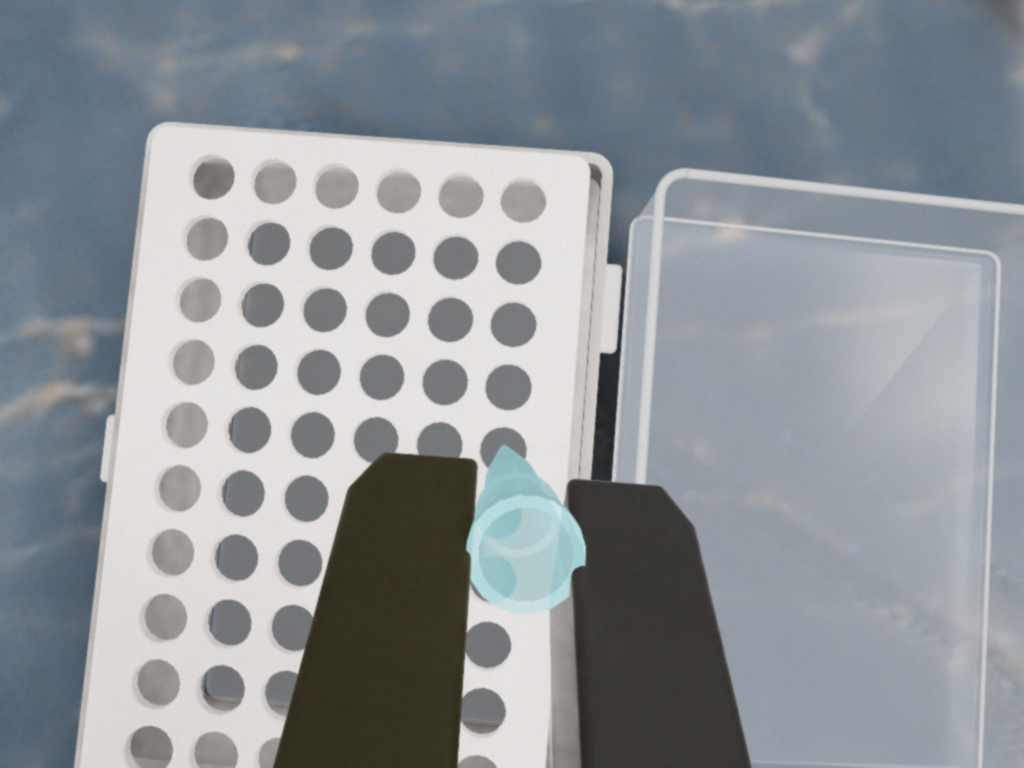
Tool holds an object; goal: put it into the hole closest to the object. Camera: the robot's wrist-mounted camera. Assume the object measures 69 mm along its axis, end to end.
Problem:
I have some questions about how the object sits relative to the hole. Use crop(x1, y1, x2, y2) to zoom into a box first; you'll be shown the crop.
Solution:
crop(460, 400, 560, 500)
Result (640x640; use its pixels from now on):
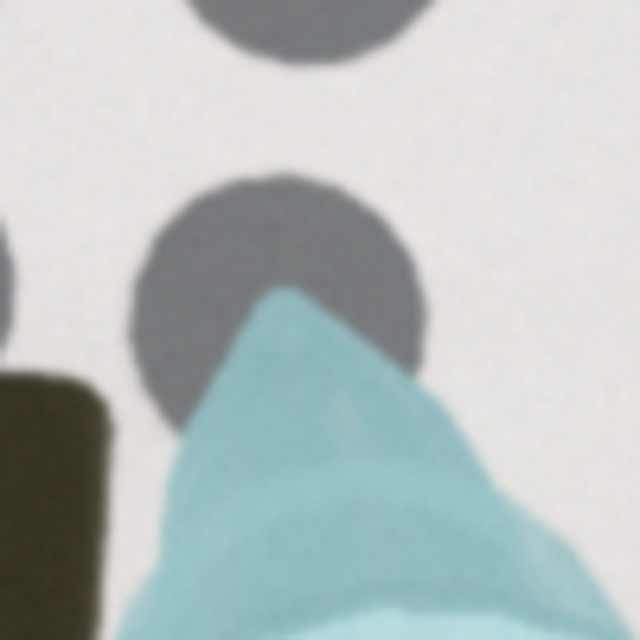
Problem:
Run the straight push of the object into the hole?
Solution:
No. Swing the object's rear end 3° left and 6° up in the image, pivoting on its leading end. Then guide it straight in.
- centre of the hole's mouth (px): (275,324)
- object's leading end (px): (285,320)
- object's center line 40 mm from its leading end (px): (340,579)
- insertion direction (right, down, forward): [0.02, 0.08, 1.00]
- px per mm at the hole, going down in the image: 39.2
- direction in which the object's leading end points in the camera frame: [-0.03, -0.04, 1.00]
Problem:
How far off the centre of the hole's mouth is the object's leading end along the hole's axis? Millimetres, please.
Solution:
Can't tell exactly from nearly end-on: roughly 0 to 10 mm. A look from the side would help.
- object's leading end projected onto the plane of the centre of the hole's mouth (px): (288,319)
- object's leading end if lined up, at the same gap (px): (272,324)
